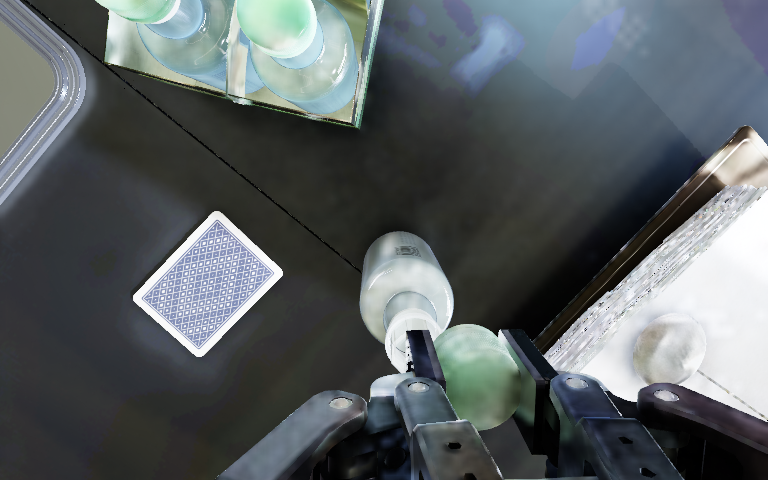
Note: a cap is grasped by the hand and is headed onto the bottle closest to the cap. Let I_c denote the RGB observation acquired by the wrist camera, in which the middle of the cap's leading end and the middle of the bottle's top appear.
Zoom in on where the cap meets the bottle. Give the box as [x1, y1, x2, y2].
[360, 250, 540, 430]
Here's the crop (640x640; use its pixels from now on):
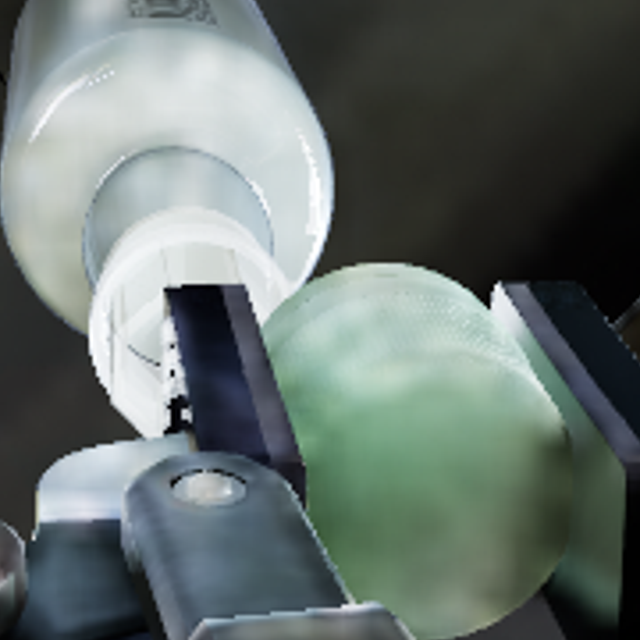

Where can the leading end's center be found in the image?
(375, 394)

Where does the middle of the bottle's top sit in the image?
(202, 370)

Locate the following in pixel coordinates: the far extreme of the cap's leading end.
(411, 517)

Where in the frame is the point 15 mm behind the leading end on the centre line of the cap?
(413, 475)

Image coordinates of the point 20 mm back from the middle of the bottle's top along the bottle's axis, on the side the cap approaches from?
(217, 449)

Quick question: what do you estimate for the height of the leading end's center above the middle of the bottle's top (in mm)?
35.7

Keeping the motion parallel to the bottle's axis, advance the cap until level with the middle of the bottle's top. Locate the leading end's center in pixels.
(319, 262)

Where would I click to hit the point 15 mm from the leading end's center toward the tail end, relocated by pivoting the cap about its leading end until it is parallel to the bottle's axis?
(407, 469)

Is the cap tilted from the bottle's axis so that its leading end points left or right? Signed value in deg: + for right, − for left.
-1

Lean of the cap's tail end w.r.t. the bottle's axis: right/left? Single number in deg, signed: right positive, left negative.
1

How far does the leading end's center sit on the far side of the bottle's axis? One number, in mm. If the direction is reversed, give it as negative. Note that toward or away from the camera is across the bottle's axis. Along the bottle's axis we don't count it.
-8.0

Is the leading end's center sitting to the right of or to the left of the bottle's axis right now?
right

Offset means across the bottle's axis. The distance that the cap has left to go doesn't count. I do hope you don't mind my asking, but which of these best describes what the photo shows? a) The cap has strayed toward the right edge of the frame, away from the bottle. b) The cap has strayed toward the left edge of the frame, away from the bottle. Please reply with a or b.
a
